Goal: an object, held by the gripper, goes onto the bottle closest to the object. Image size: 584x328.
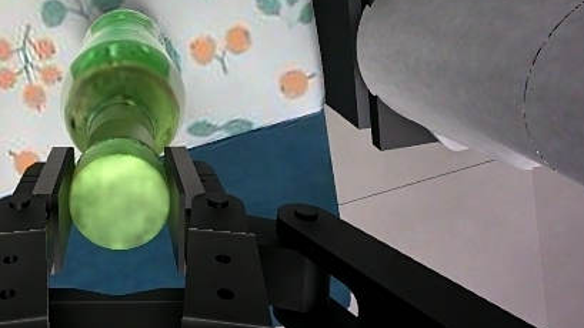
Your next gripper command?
Tilt the object's rear end 5° further from the camera, pivoting on its leading end. Then slide it straight on.
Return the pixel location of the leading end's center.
(119, 180)
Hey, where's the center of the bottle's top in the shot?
(120, 150)
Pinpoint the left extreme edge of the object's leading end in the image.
(73, 178)
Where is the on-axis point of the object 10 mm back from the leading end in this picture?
(119, 193)
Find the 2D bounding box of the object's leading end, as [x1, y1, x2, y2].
[73, 135, 166, 224]
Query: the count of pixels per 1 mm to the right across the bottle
2.7
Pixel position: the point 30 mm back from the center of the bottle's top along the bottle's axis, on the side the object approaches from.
(119, 190)
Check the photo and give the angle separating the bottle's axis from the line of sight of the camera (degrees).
24
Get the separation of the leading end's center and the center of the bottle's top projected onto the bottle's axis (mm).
23
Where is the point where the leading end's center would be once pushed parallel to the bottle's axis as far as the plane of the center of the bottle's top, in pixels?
(120, 150)
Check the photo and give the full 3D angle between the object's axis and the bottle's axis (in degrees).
5
